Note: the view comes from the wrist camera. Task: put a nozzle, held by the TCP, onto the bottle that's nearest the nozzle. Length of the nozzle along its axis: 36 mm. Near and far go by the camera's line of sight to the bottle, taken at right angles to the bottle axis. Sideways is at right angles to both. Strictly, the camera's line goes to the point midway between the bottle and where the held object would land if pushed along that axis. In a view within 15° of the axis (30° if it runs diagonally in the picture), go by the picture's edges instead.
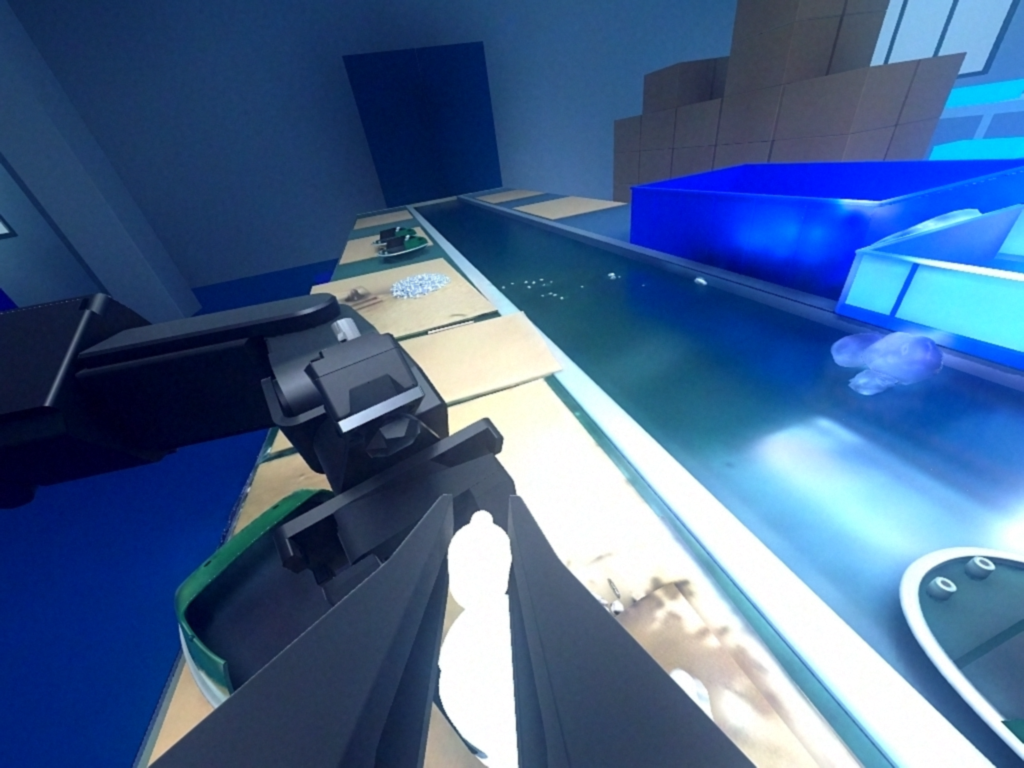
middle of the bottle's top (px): [485, 625]
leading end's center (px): [479, 577]
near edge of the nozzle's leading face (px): [490, 608]
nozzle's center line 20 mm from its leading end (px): [478, 547]
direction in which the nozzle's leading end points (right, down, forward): [-0.05, 0.74, 0.68]
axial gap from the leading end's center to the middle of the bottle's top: 28.7 mm
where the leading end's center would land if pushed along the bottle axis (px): [495, 624]
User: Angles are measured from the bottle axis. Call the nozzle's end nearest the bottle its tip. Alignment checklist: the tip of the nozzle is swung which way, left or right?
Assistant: left
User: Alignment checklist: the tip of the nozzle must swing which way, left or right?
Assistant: right
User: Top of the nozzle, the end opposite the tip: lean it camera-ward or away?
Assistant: Away
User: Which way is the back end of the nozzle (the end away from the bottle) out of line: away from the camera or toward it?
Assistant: Toward it
